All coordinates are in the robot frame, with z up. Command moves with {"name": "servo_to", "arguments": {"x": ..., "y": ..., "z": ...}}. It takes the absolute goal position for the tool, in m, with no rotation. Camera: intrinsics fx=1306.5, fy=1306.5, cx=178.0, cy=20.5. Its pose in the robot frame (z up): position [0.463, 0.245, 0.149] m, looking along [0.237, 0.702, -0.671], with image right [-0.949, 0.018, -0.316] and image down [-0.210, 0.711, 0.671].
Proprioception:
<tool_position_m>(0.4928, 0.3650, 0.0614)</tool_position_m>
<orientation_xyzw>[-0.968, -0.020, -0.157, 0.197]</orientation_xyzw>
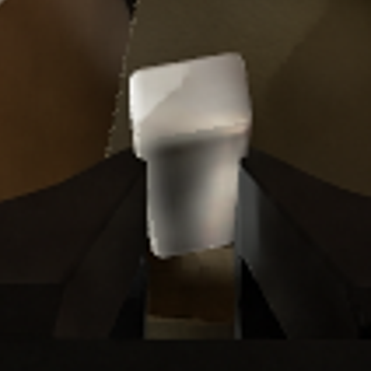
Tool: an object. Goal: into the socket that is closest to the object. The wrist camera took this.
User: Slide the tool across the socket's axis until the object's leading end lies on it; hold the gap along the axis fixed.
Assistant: {"name": "servo_to", "arguments": {"x": 0.4919, "y": 0.3650, "z": 0.0646}}
